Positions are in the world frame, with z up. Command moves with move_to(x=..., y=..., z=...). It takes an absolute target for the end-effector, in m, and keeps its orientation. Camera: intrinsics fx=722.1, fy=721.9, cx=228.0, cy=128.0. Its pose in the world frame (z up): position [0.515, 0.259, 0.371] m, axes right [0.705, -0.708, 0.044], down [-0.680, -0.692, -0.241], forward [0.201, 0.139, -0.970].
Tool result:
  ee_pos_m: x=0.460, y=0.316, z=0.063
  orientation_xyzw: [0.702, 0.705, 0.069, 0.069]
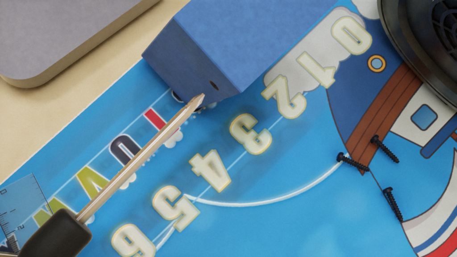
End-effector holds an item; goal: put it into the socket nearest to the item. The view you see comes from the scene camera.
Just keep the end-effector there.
move_to(x=0.460, y=0.316, z=0.063)
